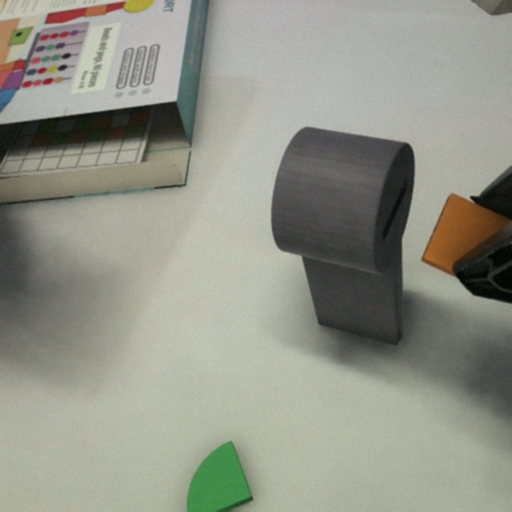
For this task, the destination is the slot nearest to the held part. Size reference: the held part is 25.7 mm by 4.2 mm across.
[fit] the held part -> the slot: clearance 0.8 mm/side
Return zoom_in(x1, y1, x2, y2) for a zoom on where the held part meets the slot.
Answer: zoom_in(340, 130, 510, 300)
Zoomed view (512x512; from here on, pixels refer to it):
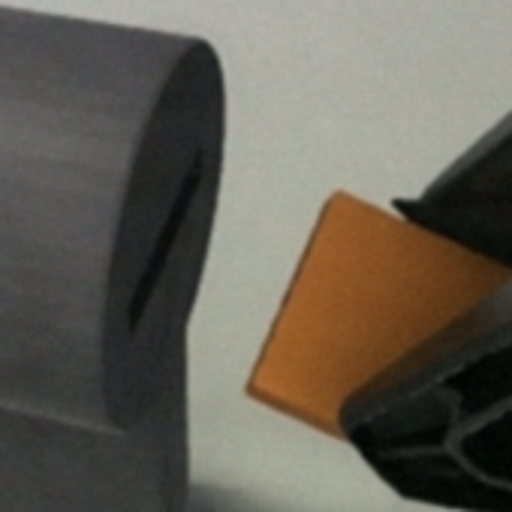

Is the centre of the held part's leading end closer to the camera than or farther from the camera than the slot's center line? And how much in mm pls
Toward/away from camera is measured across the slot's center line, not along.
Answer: Closer, 2.2 mm

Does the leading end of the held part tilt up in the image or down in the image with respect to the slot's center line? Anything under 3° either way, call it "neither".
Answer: Up

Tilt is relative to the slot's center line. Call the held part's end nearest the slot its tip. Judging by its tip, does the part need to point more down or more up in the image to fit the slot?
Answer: down

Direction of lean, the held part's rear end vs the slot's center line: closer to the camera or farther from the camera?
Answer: Farther

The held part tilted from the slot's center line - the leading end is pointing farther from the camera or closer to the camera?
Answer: Closer

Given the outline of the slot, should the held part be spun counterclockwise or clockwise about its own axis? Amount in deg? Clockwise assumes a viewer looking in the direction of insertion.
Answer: Clockwise, 17.3°

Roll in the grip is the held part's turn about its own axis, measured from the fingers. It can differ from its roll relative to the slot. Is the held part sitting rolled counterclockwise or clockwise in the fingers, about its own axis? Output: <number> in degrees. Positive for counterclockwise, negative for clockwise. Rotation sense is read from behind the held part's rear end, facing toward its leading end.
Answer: 14.5
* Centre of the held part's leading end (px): (289, 290)
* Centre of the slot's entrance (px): (166, 239)
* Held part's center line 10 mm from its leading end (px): (371, 328)
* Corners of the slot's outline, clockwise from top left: (202, 140), (203, 175), (129, 342), (127, 308)
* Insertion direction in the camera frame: [-0.89, -0.22, 0.39]
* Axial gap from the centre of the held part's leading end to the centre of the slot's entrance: 15.3 mm
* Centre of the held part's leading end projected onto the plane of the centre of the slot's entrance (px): (156, 263)
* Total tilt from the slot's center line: 22.2°
